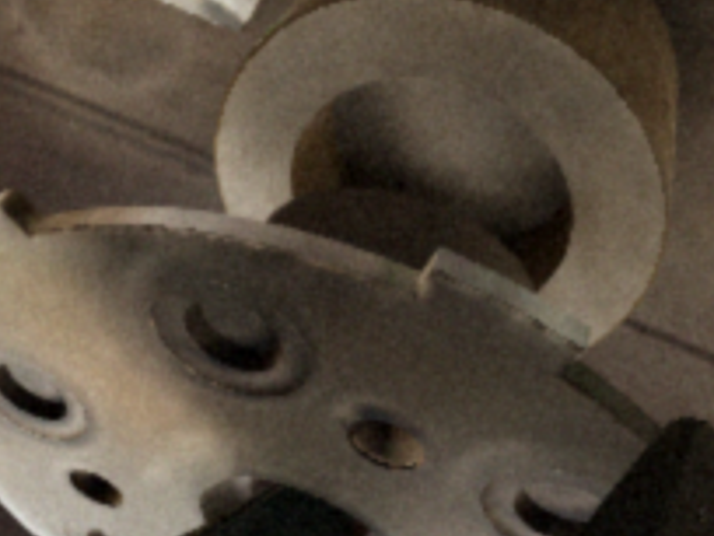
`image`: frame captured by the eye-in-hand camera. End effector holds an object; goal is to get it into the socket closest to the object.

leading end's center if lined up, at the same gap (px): (386, 300)
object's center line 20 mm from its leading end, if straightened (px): (355, 389)
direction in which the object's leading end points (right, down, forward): [0.33, -0.63, 0.70]
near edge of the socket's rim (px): (474, 89)
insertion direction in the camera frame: [0.31, -0.54, 0.78]
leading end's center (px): (393, 298)
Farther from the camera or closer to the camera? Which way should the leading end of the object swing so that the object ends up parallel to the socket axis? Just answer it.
farther
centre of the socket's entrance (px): (425, 206)
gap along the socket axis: 26.4 mm
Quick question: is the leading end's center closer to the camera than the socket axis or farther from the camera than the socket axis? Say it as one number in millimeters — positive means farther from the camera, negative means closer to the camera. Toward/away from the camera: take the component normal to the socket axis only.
-0.9
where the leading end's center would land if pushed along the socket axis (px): (432, 205)
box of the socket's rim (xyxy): [290, 77, 572, 317]
